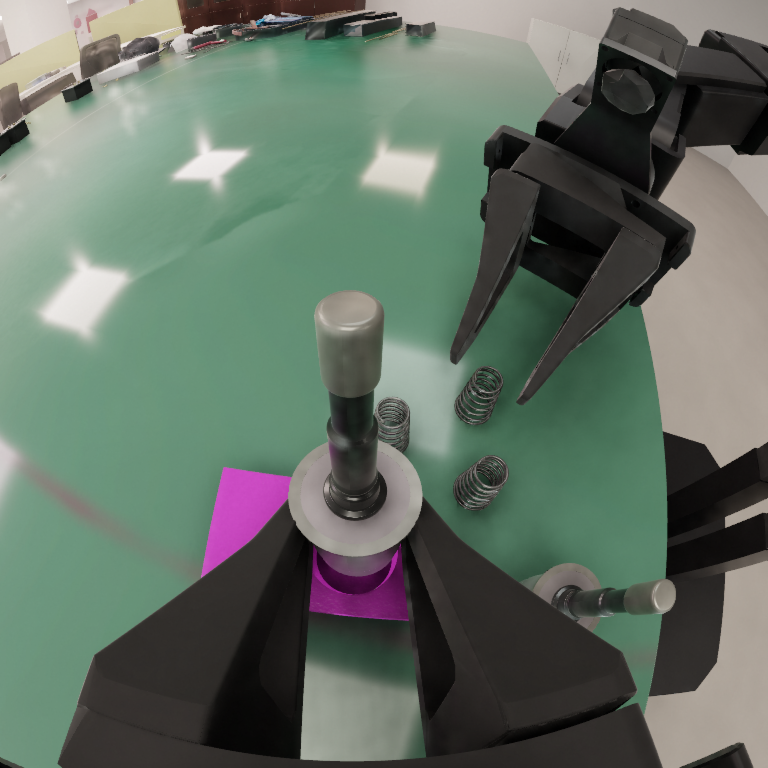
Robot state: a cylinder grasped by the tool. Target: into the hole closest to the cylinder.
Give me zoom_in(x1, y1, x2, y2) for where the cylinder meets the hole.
zoom_in(90, 270, 470, 650)
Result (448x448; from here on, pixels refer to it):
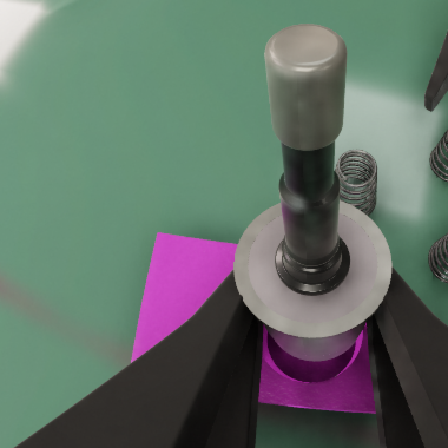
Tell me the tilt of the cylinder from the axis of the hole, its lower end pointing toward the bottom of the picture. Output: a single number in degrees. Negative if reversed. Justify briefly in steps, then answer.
Lower end at (315, 316)
50 mm back along its center line: (310, 214)
If it were straight, that would be at (310, 268)
The difference has a component of 56.0 px toward the top of the picture
At about 6.09 px/mm, that's 56.0 / 6.09 = 9.2 mm
Its back end leans asin(9.2 / 50) = 11° that way, so its lower end points toward the bottom of the picture
Answer: +11
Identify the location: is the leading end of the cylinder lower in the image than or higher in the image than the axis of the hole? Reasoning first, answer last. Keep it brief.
Lower end at (315, 316), hole at (309, 330)
Gap along the axis ≈ 10.6 mm
Pushed straight in, it lands at (315, 321)
Its miss has a component of 9.0 px toward the top of the picture
Scale that way ≈ 3.49 px/mm
Offset = 9.0 / 3.49 = 2.6 mm
Answer: higher
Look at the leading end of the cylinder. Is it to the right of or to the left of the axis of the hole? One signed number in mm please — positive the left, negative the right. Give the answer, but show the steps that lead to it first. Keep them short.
Lower end at (315, 316), hole at (309, 330)
Gap along the axis ≈ 10.6 mm
Pushed straight in, it lands at (315, 321)
Its miss has a component of 6.5 px to the right
Scale that way ≈ 3.63 px/mm
Offset = 6.5 / 3.63 = 1.8 mm
Answer: -1.8
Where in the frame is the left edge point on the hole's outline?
(255, 327)
